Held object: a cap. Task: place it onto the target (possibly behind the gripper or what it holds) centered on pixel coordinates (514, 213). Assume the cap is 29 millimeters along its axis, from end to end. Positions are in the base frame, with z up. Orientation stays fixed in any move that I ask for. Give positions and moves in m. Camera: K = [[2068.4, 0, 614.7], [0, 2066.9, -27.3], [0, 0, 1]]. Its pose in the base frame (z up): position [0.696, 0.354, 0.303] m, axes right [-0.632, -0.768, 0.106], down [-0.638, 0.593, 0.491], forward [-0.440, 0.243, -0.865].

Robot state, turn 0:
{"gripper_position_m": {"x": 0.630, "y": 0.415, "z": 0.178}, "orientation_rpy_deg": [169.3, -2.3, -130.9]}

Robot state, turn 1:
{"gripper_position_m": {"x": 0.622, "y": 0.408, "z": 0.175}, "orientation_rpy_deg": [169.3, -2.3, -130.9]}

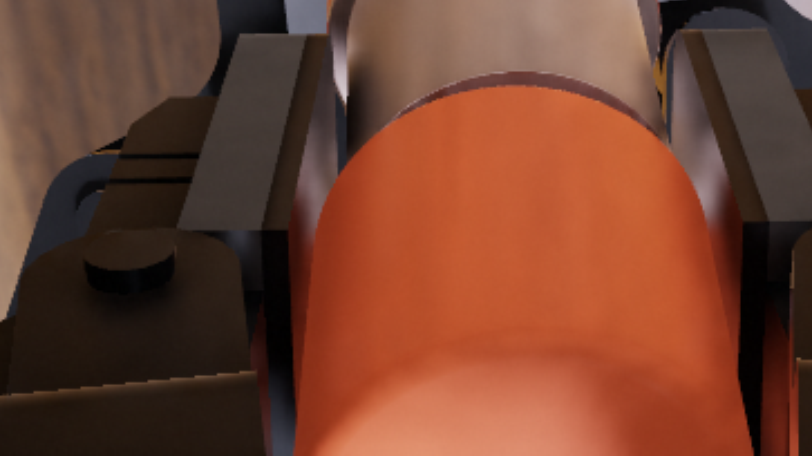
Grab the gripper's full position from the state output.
{"x": 0.622, "y": 0.408, "z": 0.175}
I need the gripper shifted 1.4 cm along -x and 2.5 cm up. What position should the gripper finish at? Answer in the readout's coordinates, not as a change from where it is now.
{"x": 0.608, "y": 0.408, "z": 0.200}
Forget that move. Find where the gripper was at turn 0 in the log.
{"x": 0.630, "y": 0.415, "z": 0.178}
